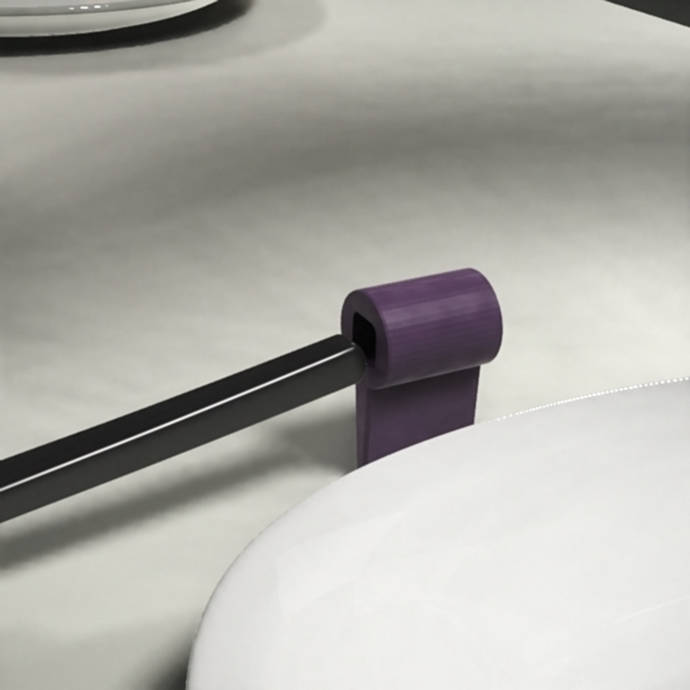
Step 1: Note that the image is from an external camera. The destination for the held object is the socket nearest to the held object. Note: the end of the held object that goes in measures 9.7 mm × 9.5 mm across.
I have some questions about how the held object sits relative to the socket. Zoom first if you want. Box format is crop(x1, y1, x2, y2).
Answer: crop(230, 250, 440, 460)
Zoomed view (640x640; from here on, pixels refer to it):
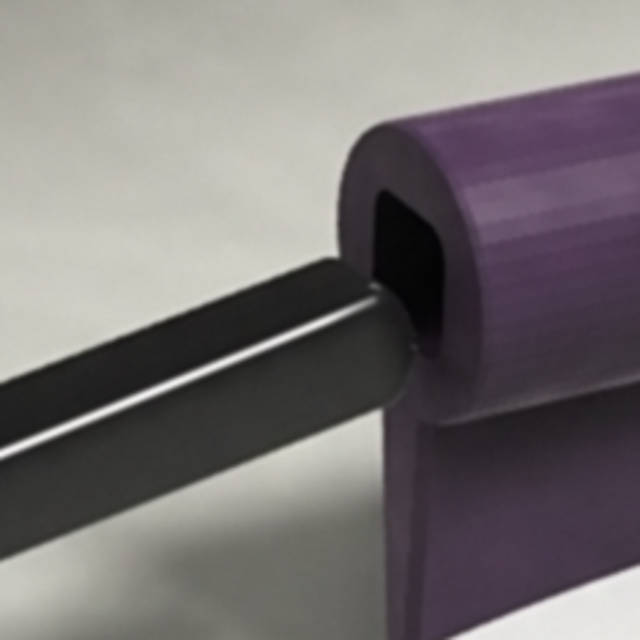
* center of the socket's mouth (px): (407, 274)
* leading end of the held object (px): (389, 318)
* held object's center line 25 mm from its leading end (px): (84, 437)
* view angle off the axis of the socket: 63.7°
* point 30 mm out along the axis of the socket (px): (25, 356)
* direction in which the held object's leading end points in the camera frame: [0.85, -0.33, 0.41]
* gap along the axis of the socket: 2.2 mm
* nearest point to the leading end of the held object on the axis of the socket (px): (380, 280)
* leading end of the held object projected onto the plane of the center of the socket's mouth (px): (416, 312)
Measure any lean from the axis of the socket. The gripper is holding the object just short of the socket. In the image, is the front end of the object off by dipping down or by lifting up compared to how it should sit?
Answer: up
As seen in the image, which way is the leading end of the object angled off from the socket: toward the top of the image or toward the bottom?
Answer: top
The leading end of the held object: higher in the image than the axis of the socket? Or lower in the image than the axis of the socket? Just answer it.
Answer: lower
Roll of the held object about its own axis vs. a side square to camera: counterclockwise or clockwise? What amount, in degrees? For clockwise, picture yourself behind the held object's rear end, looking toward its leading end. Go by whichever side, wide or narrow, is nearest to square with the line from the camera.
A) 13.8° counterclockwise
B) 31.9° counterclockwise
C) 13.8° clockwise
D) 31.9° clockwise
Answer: D
